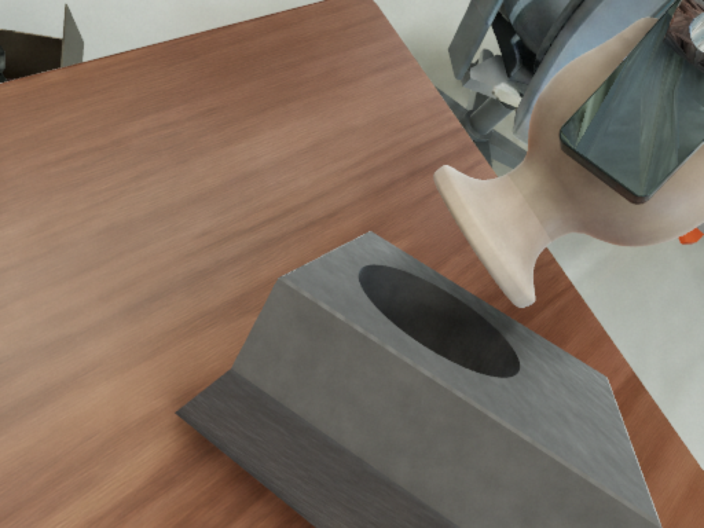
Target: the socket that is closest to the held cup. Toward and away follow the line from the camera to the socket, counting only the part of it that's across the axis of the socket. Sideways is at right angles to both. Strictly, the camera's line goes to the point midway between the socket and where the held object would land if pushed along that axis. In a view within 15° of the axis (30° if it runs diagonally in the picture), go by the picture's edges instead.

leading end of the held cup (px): (475, 241)
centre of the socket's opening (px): (439, 316)
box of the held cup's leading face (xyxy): [430, 174, 519, 310]
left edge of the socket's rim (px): (362, 266)
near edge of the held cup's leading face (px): (472, 250)
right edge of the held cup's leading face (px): (520, 309)
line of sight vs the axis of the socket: 72 deg
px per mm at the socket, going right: 4.2
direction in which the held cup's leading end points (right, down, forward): [-0.80, 0.53, 0.28]
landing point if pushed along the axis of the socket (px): (439, 297)
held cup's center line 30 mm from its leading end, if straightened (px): (542, 135)
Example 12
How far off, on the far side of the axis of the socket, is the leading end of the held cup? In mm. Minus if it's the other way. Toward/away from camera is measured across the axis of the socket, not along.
13
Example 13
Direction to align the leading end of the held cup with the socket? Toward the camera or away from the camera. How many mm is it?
toward, 13 mm
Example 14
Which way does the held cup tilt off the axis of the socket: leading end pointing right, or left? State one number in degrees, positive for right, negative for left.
-26
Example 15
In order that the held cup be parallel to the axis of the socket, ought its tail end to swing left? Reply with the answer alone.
yes
